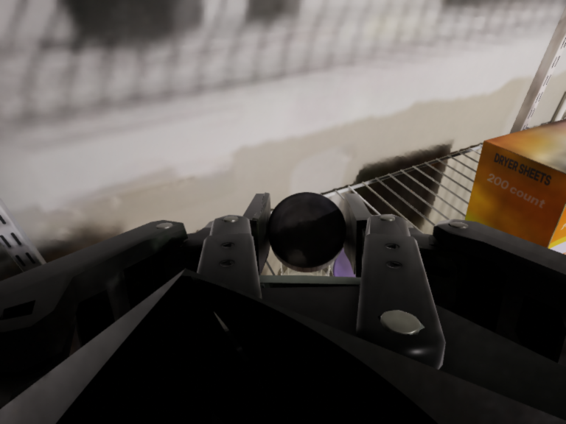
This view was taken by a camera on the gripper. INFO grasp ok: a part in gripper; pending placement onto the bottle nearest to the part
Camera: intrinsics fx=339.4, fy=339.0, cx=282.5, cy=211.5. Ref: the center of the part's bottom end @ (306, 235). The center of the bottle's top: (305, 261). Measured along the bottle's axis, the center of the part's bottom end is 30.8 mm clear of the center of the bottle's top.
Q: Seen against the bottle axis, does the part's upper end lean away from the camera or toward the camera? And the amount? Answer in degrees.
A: toward, 31°
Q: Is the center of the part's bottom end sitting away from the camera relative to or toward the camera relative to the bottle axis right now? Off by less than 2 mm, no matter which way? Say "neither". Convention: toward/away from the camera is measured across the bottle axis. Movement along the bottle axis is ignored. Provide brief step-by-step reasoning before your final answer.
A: Leading end at (306, 235), bottle at (305, 261)
Gap along the axis ≈ 30.8 mm
Pushed straight on, it lands at (305, 282)
Its miss has a component of 21.5 px toward the camera
Scale that way ≈ 1.62 px/mm
Offset = 21.5 / 1.62 = 13.3 mm
Final answer: toward
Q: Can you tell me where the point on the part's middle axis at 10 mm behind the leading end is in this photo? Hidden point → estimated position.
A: (306, 228)
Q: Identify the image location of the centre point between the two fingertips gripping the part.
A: (306, 216)
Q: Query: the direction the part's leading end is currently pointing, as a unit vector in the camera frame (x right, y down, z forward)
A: [0.06, 0.32, 0.95]
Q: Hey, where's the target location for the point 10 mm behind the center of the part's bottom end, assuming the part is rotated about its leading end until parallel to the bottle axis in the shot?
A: (306, 216)
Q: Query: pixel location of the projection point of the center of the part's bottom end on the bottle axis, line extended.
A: (306, 214)
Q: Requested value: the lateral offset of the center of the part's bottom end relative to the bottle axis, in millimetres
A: 13.3 mm
